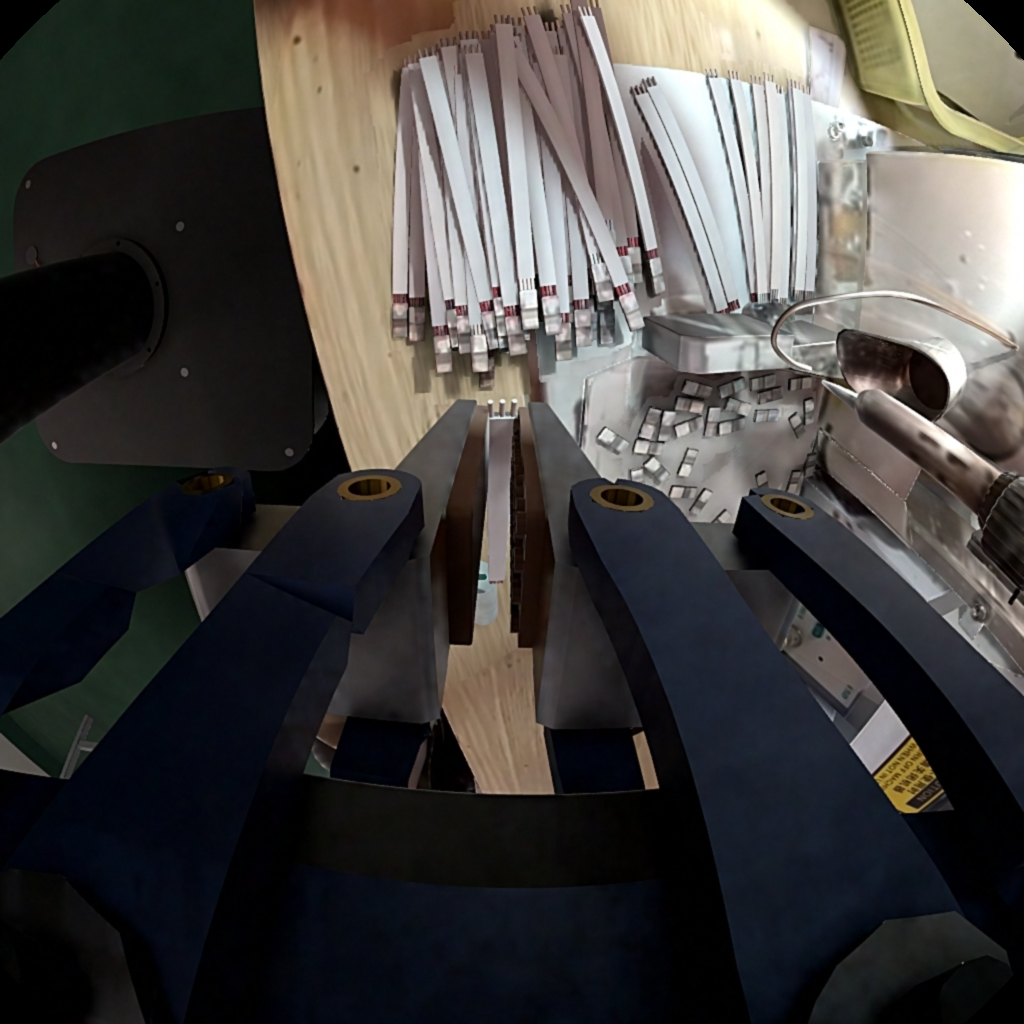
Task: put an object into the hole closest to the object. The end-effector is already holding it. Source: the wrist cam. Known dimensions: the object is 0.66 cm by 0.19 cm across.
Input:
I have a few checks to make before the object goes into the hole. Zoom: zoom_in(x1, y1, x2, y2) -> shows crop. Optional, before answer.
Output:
zoom_in(450, 530, 550, 630)
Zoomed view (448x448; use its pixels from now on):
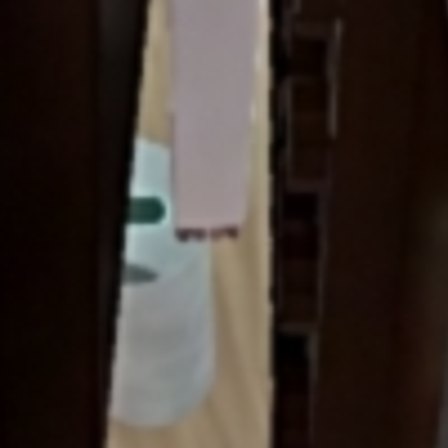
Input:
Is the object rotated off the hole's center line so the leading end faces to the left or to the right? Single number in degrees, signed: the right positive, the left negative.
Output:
-1.2
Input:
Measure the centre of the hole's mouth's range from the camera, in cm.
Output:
21.3 cm
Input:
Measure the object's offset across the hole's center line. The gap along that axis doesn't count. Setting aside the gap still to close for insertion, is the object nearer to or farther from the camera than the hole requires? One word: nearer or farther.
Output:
nearer
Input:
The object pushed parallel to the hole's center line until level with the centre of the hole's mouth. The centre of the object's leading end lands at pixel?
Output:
(210, 298)
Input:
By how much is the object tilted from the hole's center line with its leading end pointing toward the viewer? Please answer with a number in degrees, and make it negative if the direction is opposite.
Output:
-2.4
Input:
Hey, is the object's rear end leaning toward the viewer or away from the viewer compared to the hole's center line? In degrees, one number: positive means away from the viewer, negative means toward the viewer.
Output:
-2.4
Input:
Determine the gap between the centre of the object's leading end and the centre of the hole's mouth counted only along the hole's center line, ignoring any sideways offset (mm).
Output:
18 mm
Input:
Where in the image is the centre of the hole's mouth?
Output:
(127, 211)
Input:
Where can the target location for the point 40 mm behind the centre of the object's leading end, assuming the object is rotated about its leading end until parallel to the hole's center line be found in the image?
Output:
(200, 42)
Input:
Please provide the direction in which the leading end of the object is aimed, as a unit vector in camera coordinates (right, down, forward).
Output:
[-0.04, 0.45, 0.89]
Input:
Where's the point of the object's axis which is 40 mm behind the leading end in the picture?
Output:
(213, 62)
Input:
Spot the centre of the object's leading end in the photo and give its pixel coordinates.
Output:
(208, 234)
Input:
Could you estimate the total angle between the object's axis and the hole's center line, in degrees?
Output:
2.7°
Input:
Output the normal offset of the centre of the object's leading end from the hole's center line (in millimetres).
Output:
13 mm
